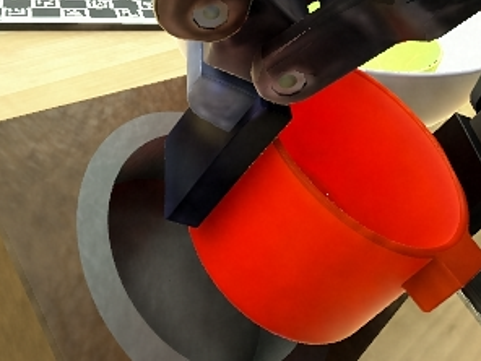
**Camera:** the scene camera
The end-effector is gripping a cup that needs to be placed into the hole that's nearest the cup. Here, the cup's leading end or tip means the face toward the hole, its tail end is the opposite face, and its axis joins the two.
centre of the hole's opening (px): (217, 236)
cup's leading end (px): (276, 234)
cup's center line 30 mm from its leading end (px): (350, 153)
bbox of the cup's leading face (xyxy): [182, 147, 363, 347]
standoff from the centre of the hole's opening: 4 mm
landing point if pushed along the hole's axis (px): (267, 242)
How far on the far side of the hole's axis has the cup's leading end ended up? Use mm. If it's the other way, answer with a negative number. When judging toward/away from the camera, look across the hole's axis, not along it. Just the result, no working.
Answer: 12
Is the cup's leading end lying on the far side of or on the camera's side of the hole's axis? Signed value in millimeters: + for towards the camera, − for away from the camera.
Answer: -12
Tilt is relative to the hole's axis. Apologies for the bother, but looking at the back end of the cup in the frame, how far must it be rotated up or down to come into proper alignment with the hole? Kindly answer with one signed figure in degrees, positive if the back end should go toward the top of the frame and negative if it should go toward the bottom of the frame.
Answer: -5°
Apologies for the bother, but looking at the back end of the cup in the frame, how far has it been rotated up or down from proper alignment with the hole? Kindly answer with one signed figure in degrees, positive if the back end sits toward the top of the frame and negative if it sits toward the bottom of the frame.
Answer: +5°
